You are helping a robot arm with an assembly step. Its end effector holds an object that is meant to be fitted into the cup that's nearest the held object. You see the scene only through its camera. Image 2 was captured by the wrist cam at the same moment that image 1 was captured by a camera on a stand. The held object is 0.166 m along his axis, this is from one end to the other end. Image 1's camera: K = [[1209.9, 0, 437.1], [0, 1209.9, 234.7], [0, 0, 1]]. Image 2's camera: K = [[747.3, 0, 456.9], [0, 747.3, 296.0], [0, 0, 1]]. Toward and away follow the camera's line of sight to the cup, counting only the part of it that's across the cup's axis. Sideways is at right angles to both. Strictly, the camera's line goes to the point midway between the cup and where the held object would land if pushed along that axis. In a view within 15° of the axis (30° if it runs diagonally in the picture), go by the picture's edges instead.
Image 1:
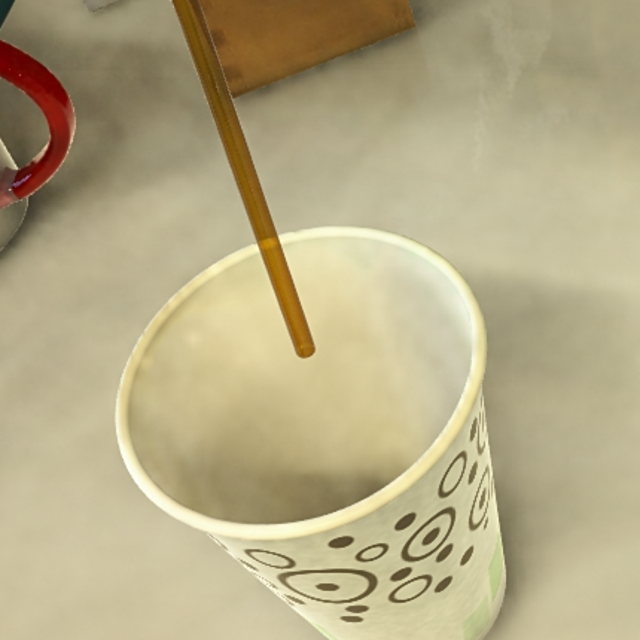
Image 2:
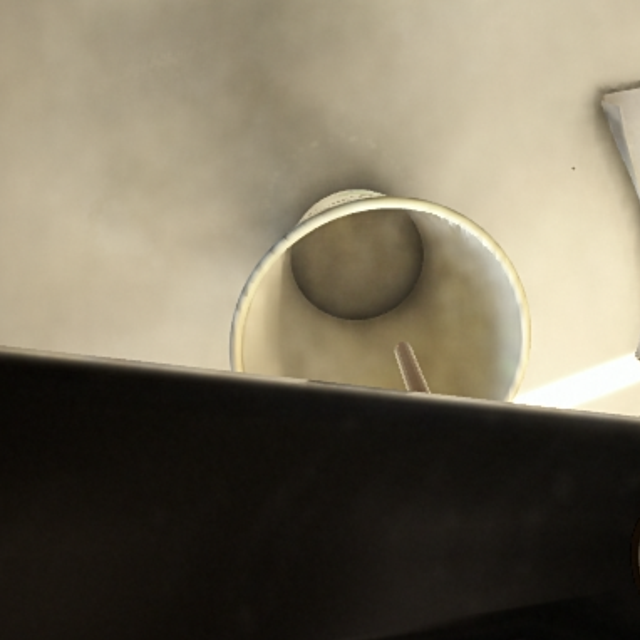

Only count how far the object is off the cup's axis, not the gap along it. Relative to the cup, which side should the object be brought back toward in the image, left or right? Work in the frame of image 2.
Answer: Left
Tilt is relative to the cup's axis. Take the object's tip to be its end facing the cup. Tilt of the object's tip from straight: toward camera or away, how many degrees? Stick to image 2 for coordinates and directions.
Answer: Away, 7°
